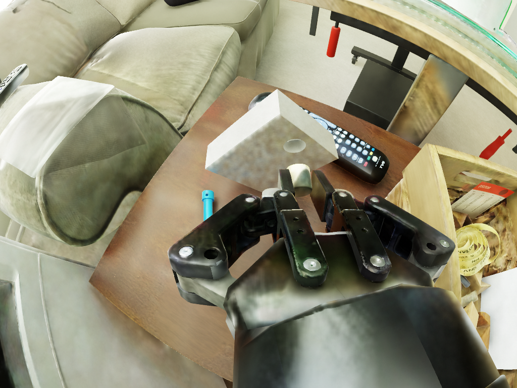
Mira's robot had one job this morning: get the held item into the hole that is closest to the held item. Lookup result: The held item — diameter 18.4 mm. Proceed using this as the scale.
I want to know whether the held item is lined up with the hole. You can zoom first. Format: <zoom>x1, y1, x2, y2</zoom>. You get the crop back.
<zoom>270, 120, 370, 220</zoom>
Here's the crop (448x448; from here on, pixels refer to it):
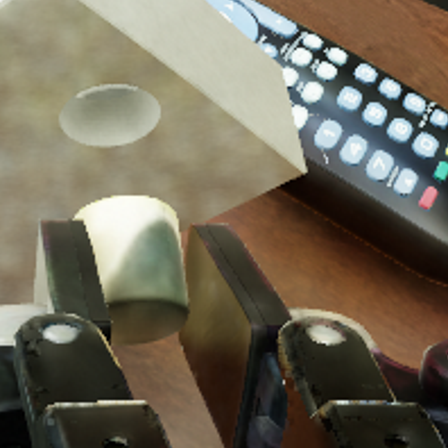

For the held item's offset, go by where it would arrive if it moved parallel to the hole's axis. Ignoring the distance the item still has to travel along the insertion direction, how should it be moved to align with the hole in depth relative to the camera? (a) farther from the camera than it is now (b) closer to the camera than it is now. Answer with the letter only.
a

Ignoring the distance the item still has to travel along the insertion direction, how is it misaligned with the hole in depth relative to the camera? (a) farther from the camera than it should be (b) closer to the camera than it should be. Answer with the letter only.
b
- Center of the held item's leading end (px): x=123, y=220
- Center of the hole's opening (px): x=110, y=116
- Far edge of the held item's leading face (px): x=126, y=246
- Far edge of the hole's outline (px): x=113, y=146
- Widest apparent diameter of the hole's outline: 102 px
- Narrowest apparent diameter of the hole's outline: 61 px
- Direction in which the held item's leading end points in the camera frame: [-0.02, -0.91, 0.42]
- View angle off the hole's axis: 53 degrees
